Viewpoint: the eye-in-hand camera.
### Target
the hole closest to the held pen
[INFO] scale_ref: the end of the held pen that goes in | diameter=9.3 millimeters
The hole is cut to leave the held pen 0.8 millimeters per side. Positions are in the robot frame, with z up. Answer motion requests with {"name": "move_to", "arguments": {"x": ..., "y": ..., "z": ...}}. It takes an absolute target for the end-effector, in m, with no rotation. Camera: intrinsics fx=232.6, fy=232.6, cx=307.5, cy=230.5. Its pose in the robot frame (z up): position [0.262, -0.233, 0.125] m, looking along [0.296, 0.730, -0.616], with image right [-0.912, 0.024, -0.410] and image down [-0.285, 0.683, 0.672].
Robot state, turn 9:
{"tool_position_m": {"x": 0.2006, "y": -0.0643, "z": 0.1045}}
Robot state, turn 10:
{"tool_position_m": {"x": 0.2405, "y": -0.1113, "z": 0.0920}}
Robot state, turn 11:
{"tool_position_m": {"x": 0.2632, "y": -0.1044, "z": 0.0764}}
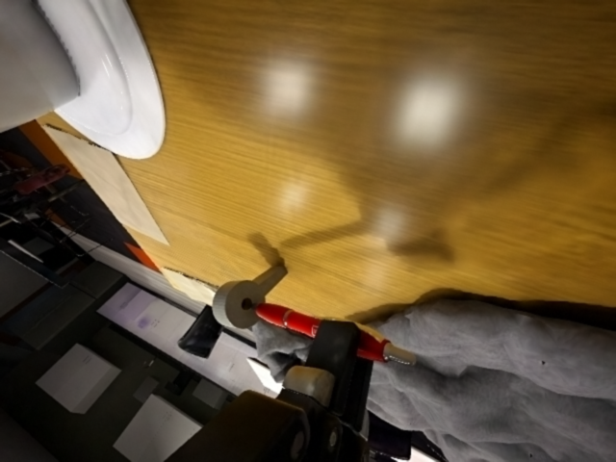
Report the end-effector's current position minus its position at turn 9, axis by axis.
{"x": 0.0626, "y": -0.0401, "z": -0.0281}
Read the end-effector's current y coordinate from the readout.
-0.1044 m
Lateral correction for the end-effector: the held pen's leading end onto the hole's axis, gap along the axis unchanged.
{"name": "move_to", "arguments": {"x": 0.2626, "y": -0.1035, "z": 0.0743}}
